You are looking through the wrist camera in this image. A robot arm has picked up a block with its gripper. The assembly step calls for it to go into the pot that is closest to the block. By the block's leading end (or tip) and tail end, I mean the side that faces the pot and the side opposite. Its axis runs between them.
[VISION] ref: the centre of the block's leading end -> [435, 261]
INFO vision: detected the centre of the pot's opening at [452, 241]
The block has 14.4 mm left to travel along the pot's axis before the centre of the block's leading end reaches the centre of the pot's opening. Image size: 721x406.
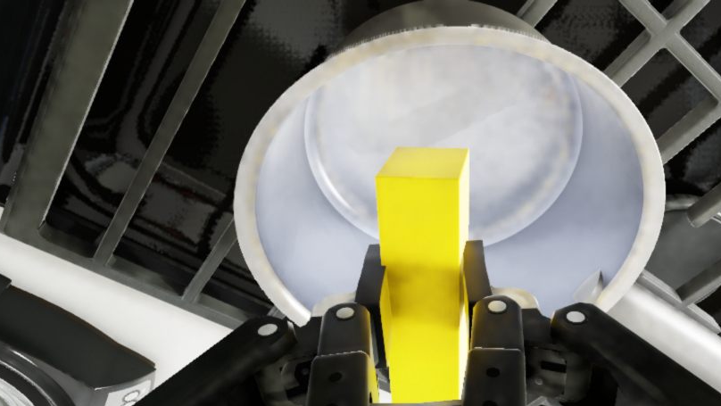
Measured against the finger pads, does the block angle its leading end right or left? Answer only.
Right
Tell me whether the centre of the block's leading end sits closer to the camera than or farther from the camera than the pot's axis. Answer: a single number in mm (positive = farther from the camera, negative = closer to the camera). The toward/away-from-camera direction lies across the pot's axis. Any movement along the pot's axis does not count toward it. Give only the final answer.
-3.4
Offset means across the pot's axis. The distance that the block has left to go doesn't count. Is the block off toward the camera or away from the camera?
toward the camera
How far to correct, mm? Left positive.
-6.8 mm
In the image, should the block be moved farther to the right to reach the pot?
Yes
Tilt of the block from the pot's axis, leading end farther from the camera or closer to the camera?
Farther
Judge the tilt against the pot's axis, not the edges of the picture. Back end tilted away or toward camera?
toward
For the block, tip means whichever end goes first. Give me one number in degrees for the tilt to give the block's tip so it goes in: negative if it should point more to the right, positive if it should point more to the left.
+9°
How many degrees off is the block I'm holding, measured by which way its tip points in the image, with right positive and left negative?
9°
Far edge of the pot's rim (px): [457, 365]
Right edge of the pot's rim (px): [652, 230]
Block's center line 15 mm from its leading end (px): [428, 282]
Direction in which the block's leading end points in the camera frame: [0.13, -0.46, 0.88]
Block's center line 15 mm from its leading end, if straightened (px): [436, 291]
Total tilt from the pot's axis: 16°
